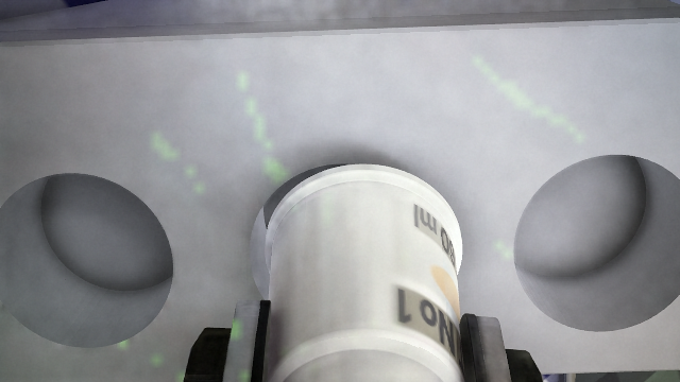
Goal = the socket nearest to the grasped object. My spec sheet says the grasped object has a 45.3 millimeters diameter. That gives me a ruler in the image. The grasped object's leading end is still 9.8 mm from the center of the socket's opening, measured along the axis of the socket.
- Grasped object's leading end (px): [363, 246]
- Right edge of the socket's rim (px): [436, 250]
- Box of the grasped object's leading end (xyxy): [265, 162, 460, 320]
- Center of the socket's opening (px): [342, 254]
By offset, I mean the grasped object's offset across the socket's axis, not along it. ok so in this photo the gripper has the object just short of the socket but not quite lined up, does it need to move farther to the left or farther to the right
farther to the left
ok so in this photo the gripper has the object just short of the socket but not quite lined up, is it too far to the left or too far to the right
too far to the right
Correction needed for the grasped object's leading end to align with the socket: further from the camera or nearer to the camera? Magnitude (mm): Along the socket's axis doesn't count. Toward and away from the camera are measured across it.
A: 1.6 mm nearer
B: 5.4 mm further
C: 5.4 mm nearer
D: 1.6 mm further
B
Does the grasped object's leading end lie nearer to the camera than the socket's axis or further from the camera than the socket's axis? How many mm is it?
5.4 mm nearer
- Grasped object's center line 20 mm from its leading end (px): [363, 302]
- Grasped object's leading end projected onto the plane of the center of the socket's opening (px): [362, 233]
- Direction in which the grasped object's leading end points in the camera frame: [0.02, -0.53, 0.85]
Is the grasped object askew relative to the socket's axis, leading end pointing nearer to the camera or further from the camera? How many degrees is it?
16° nearer
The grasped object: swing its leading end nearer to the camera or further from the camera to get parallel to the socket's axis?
Further
